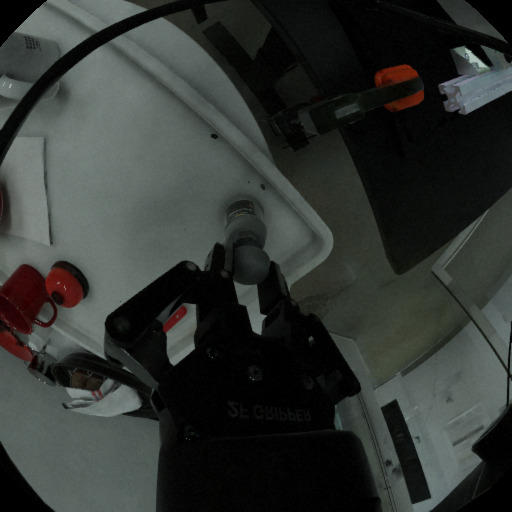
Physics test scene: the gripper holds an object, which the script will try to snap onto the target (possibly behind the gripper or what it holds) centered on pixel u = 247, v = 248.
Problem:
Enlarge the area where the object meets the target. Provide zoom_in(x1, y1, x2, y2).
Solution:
zoom_in(200, 190, 300, 290)
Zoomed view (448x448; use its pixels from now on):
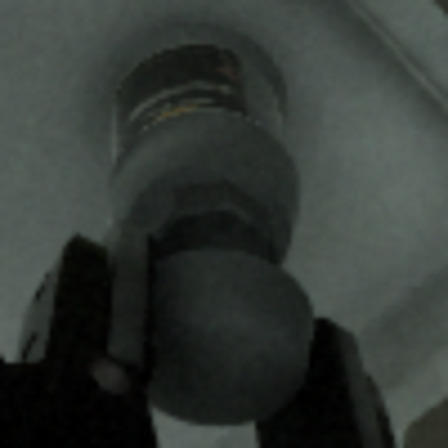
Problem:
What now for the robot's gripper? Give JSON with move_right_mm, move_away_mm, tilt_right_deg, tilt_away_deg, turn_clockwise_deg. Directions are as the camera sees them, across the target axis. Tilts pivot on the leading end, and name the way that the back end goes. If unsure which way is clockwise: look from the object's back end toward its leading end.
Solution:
{"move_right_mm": -0.1, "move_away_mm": 1.8, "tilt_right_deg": 8, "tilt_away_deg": -10, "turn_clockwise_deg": 0}
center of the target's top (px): (210, 262)
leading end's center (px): (217, 321)
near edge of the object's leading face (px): (207, 248)
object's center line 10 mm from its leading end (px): (213, 368)
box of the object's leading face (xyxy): [121, 249, 314, 384]
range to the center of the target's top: 18.1 cm
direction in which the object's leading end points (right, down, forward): [0.04, -0.70, 0.71]
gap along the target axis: 20.4 mm
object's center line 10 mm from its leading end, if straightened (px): (222, 359)
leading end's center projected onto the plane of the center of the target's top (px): (210, 254)
